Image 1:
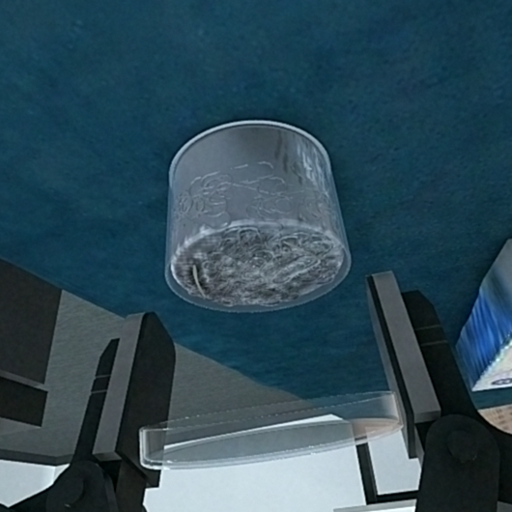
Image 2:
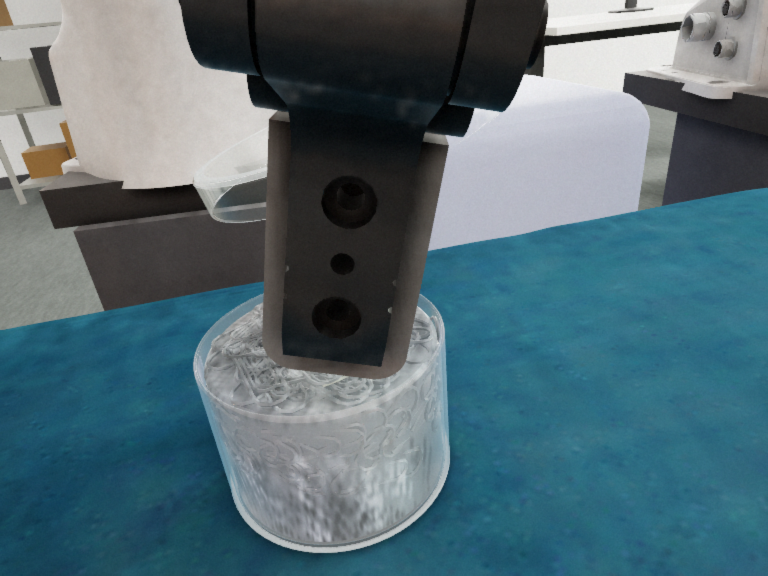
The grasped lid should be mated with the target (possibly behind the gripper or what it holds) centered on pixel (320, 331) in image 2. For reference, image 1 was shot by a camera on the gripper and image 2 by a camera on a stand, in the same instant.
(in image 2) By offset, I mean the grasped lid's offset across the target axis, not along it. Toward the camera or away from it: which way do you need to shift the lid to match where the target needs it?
Away
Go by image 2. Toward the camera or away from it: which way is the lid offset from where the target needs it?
Toward
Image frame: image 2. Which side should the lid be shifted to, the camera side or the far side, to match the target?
The far side, 4 mm.
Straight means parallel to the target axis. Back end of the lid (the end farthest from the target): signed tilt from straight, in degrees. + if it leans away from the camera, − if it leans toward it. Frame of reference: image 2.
2°
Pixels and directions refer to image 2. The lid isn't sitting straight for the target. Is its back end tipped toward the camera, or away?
Away
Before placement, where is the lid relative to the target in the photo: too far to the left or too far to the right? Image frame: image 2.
It's too far to the right.
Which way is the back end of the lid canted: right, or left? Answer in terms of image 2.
It's canted left.
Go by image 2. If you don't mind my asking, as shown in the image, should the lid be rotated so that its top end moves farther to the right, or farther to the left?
Its top end should move 15° farther to the right.
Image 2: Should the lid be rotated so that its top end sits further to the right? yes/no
yes
